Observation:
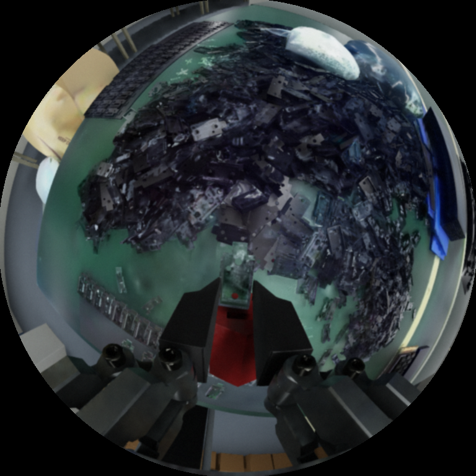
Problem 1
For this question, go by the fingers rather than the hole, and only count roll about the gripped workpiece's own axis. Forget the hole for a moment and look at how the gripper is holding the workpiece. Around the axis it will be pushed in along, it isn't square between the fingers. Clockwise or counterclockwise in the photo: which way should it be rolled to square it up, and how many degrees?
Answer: counterclockwise, 8.1 degrees

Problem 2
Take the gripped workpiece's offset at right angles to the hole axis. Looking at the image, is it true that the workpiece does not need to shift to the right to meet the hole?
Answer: No

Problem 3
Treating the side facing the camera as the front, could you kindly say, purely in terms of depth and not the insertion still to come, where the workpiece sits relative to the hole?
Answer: Behind it

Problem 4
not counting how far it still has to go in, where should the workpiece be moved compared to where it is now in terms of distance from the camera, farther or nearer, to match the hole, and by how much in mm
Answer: nearer, 3.5 mm

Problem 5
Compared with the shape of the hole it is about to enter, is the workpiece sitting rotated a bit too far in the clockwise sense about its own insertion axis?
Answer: Yes

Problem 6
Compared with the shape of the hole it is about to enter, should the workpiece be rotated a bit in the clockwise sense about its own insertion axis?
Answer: No

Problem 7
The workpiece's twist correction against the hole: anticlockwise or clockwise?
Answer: The twist correction is anticlockwise.
